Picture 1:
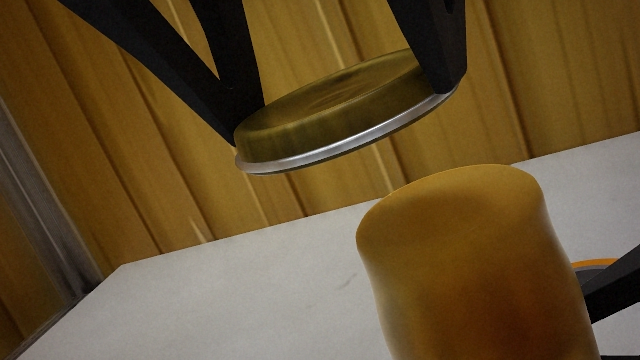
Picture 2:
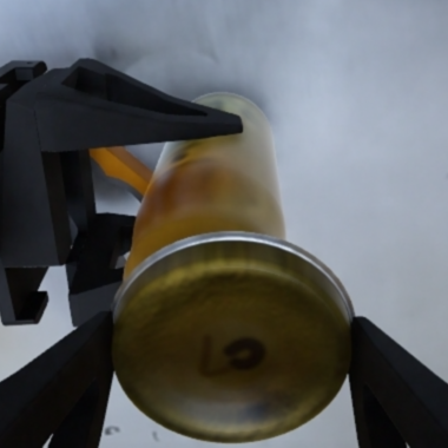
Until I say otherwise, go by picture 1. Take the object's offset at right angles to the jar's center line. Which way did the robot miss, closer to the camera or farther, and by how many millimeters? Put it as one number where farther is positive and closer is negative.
-8.6 mm
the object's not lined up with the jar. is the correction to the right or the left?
to the right
